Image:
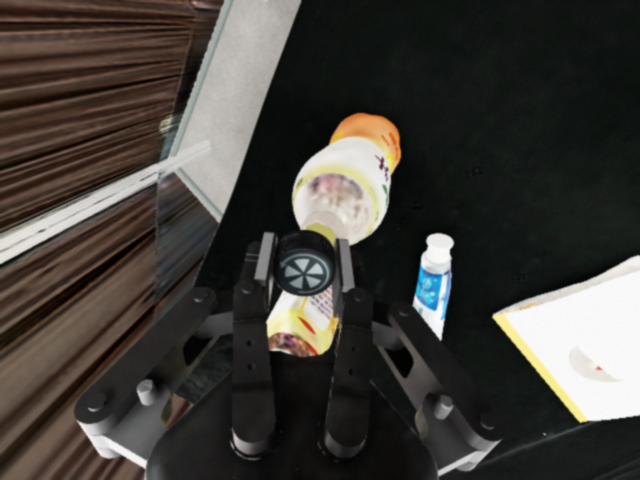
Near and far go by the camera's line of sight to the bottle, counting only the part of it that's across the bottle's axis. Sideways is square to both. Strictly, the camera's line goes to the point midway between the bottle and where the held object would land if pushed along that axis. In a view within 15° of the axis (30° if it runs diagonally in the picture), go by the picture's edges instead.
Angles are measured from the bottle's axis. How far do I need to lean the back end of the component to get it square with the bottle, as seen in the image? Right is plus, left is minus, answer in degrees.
-15°
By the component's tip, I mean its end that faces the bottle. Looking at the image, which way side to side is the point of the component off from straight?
Left
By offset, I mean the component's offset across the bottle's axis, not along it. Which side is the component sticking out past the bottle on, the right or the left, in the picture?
left
